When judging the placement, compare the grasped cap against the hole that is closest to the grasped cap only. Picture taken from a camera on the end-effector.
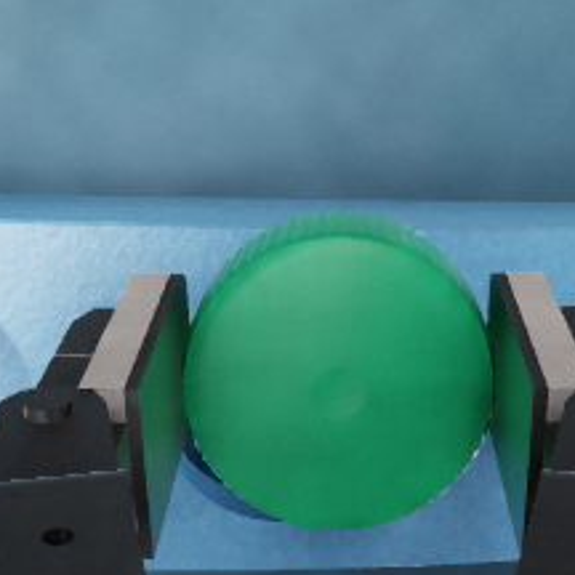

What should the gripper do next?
Swing the grasped cap's back end 7 degrees right and 3 degrees away from the camera, pivoting on its leading end. Move the grasped cap 10.7 mm left and 17.0 mm away from the camera. Then push it straight in.

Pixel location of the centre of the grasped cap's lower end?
(338, 355)

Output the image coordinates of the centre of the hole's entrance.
(284, 410)

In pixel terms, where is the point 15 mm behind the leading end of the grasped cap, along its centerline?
(338, 386)

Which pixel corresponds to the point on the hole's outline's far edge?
(322, 514)

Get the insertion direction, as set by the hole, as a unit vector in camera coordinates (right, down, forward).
[-0.12, -0.10, 0.99]

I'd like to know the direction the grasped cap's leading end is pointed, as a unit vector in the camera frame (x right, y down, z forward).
[0.01, -0.09, 1.00]

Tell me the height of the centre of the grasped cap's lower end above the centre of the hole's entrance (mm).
32.5 mm

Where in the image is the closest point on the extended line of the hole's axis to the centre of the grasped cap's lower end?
(303, 482)

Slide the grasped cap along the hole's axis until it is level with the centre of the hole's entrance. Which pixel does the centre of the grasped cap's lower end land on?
(314, 301)

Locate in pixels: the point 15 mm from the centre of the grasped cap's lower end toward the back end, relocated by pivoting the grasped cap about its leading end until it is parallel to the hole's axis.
(353, 387)

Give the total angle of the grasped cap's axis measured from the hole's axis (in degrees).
8 degrees
